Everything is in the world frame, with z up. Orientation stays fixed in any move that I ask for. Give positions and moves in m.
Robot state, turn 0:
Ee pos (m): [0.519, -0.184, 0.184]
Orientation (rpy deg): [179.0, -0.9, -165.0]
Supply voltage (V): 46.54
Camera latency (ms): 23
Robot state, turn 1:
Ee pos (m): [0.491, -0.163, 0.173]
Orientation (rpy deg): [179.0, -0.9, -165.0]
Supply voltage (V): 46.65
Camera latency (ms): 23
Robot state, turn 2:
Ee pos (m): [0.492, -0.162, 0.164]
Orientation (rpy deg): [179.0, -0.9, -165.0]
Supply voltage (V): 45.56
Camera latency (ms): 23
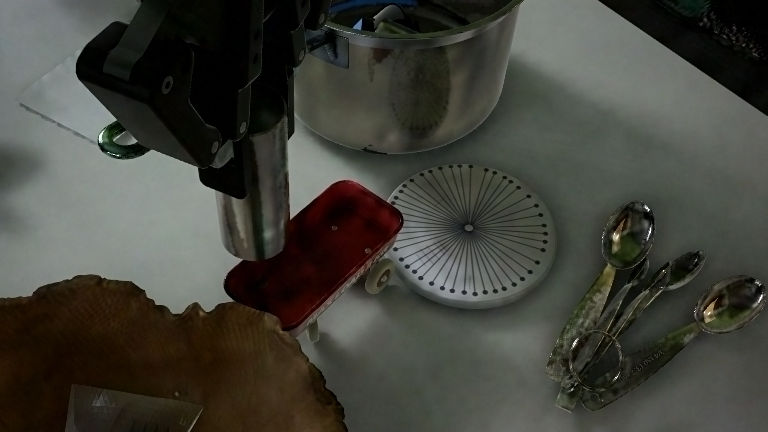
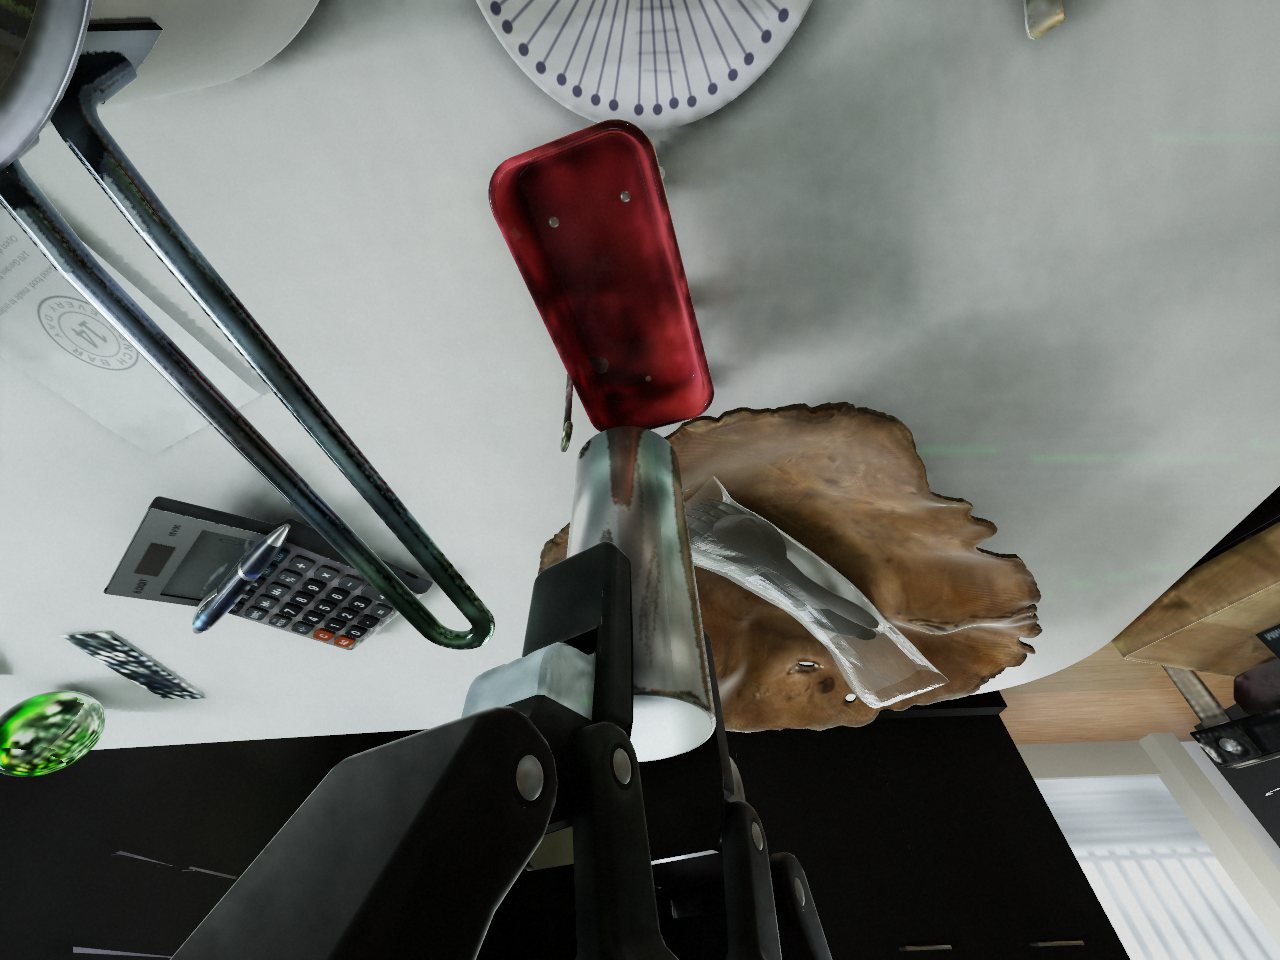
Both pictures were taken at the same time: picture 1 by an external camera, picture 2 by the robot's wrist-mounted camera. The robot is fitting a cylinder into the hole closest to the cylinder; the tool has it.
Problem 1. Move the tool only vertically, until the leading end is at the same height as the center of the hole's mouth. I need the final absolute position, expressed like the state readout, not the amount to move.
[0.492, -0.162, 0.126]

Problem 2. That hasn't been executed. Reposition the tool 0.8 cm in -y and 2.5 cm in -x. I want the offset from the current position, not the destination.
[-0.025, -0.008, 0.000]

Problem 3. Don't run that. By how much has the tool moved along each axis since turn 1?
[0.001, 0.001, -0.009]
